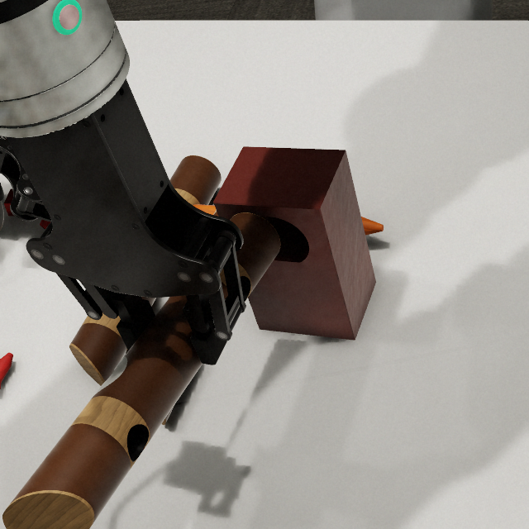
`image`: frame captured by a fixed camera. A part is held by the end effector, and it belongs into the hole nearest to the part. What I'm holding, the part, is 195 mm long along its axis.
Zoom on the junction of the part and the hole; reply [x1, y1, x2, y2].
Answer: [150, 170, 460, 480]
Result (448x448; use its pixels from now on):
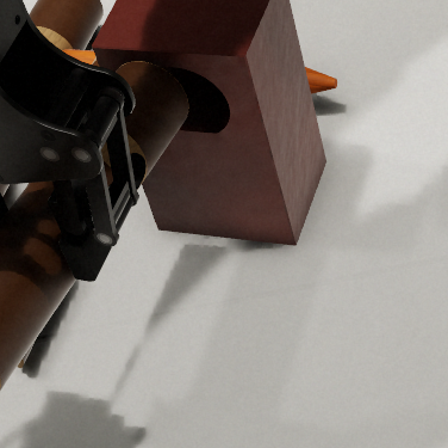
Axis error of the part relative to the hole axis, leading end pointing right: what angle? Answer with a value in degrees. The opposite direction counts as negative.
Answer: 7
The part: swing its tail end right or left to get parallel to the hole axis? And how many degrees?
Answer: 7° right
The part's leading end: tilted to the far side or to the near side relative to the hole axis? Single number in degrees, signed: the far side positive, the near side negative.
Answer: 6
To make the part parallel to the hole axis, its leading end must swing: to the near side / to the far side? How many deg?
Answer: 6° to the near side
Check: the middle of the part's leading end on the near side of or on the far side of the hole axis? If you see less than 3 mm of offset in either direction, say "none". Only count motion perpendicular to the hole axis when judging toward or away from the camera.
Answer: none
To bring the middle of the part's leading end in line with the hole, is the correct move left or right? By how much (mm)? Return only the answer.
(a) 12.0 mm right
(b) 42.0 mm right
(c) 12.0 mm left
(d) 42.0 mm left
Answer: a
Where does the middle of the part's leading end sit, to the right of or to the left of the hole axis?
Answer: Left
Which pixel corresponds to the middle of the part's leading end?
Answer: [149, 96]
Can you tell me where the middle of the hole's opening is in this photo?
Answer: [184, 102]
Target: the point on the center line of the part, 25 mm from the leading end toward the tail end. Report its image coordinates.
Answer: [119, 138]
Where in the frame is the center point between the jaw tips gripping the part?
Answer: [45, 250]
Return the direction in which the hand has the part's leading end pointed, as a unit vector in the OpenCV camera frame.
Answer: [0.41, -0.59, 0.70]
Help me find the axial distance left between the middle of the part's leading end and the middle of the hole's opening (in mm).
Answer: 4.9
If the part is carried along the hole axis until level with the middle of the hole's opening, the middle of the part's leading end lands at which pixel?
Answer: [154, 87]
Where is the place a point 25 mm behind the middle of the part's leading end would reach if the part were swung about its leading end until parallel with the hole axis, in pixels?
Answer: [125, 147]
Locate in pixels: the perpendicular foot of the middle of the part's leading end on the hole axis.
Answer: [180, 112]
